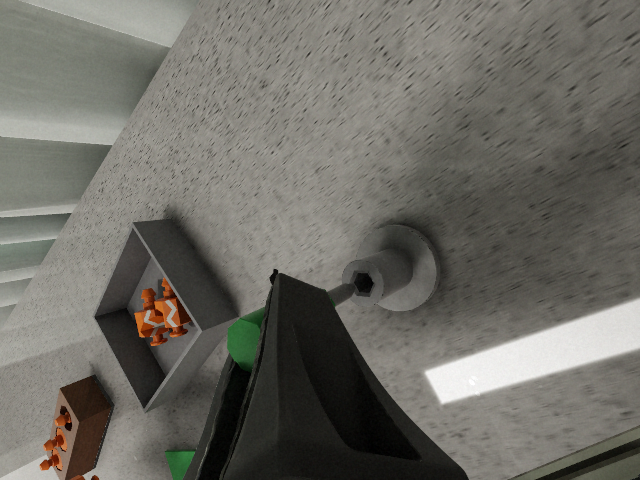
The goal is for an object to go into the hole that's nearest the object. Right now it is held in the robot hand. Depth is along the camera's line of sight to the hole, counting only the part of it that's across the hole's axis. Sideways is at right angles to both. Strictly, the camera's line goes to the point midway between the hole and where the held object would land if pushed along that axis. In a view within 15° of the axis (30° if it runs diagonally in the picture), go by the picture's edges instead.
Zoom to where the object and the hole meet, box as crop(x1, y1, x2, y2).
crop(310, 230, 410, 330)
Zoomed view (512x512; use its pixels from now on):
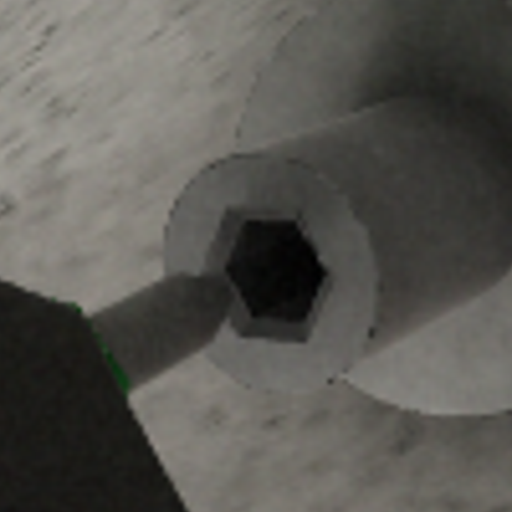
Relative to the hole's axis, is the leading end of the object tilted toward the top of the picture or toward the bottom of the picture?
Up
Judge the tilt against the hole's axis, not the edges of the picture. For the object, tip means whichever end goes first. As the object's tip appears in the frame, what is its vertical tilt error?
Tip tilted up
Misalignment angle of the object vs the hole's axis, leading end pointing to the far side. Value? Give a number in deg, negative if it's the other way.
+4
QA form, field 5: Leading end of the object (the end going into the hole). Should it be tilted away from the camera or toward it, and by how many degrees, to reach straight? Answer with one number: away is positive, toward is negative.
-4°
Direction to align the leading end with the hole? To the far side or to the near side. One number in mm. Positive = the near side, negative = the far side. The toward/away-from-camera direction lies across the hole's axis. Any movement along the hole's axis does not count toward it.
+3.7
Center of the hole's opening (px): x=267, y=274
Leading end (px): x=219, y=293
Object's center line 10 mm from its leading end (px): x=168, y=321
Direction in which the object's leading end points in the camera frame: [0.50, -0.14, 0.85]
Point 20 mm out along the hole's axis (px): x=146, y=329
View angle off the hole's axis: 32°
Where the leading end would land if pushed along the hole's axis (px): x=234, y=286
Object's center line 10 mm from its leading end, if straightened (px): x=159, y=320
